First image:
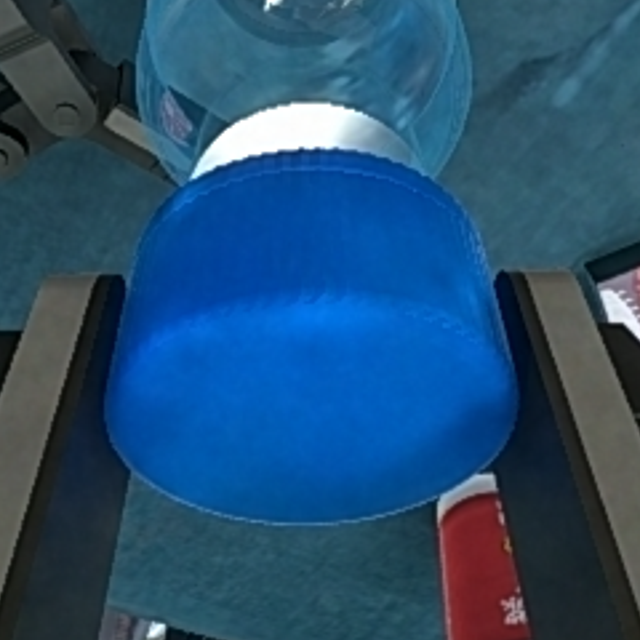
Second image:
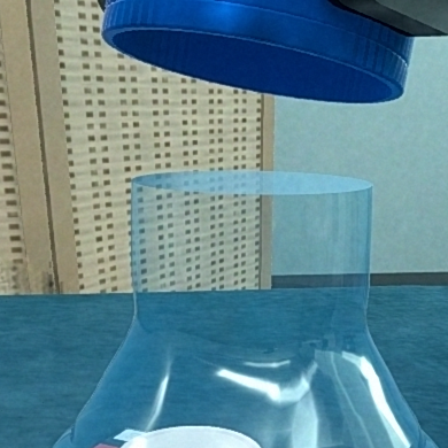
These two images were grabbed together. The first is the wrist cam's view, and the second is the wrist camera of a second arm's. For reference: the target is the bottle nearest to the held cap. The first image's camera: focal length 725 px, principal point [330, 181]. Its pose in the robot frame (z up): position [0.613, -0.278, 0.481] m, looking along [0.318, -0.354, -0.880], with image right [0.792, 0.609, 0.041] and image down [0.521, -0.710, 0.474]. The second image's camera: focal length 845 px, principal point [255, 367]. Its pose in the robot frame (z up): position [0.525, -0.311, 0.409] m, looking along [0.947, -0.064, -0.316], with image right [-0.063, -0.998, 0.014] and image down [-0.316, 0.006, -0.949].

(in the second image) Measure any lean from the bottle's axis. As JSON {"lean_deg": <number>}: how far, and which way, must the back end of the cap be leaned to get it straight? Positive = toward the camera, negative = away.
{"lean_deg": 8}
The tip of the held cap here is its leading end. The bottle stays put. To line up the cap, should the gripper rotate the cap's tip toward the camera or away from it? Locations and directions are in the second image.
Rotate the tip 8° away from the camera.
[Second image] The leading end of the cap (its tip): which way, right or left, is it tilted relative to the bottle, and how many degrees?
Left, 9°
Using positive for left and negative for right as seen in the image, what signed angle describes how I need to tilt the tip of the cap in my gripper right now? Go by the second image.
-9°
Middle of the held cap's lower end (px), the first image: [310, 281]
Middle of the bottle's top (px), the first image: [309, 218]
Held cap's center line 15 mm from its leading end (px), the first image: [313, 392]
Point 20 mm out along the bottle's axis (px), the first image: [312, 312]
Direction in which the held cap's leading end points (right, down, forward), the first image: [-0.04, -0.65, 0.76]
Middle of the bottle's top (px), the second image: [252, 179]
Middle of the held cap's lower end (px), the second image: [253, 70]
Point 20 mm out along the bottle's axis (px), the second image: [254, 26]
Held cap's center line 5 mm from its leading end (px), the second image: [259, 31]
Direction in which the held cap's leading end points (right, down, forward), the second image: [-0.18, 0.97, 0.17]
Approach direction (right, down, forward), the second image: [-0.01, 0.95, 0.32]
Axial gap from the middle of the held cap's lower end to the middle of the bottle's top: 14 mm
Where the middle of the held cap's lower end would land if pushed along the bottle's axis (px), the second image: [251, 180]
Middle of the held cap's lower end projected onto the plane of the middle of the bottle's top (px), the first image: [308, 217]
